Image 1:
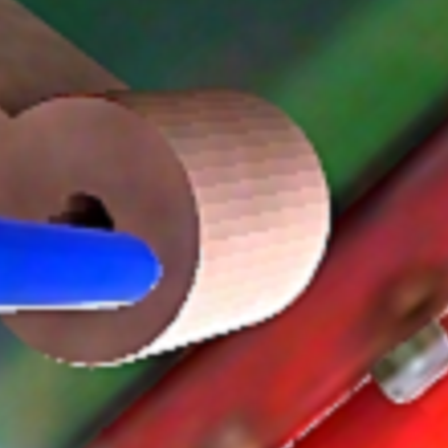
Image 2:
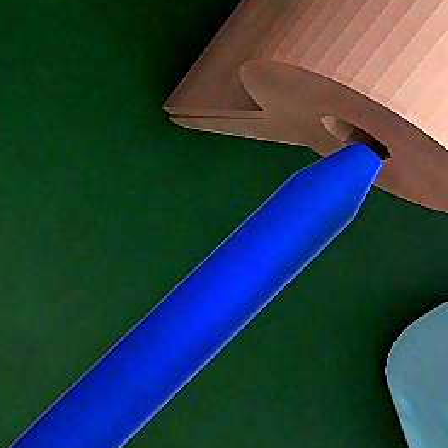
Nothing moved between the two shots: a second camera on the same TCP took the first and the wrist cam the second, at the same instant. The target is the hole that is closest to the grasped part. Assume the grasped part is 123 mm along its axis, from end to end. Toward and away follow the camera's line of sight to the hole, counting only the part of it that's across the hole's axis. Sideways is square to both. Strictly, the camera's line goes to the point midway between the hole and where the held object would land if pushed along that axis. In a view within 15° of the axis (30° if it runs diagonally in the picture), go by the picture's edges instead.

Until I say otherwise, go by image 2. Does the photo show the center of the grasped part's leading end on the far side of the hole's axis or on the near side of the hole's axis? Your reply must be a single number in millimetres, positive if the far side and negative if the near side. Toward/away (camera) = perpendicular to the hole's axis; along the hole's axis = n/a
-9
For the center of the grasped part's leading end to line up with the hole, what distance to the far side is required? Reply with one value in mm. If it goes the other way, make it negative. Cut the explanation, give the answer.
+9
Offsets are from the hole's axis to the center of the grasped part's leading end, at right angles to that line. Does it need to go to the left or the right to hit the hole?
left
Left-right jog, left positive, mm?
2 mm
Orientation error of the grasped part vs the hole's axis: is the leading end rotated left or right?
Right
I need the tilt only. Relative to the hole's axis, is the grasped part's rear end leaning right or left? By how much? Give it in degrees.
7° left
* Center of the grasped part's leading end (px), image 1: (146, 270)
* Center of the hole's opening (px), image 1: (79, 229)
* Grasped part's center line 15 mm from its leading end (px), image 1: (70, 267)
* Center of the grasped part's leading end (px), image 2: (367, 153)
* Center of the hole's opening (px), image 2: (355, 138)
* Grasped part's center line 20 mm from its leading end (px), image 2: (198, 316)
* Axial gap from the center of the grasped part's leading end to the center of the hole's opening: 3 mm
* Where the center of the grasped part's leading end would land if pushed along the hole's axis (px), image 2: (390, 125)
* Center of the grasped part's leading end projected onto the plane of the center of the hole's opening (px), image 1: (160, 266)
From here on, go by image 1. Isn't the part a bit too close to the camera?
Yes
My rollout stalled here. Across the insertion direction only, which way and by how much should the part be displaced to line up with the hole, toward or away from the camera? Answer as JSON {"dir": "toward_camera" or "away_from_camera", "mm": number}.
{"dir": "away_from_camera", "mm": 8}
